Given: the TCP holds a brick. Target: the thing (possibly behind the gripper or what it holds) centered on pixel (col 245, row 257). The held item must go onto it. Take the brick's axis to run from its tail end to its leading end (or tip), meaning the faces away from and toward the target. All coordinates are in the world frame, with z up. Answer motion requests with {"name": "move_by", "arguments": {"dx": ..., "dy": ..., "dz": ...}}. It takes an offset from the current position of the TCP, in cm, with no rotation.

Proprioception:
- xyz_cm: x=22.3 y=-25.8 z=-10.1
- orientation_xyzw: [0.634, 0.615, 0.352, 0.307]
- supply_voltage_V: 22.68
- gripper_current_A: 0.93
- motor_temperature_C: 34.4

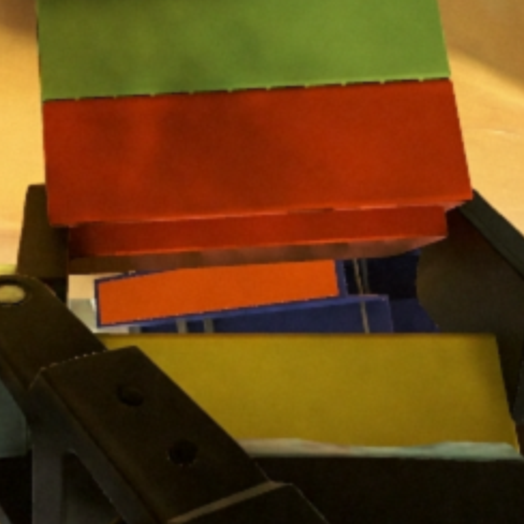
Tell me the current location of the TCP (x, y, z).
x=22.3 y=-25.8 z=-10.1
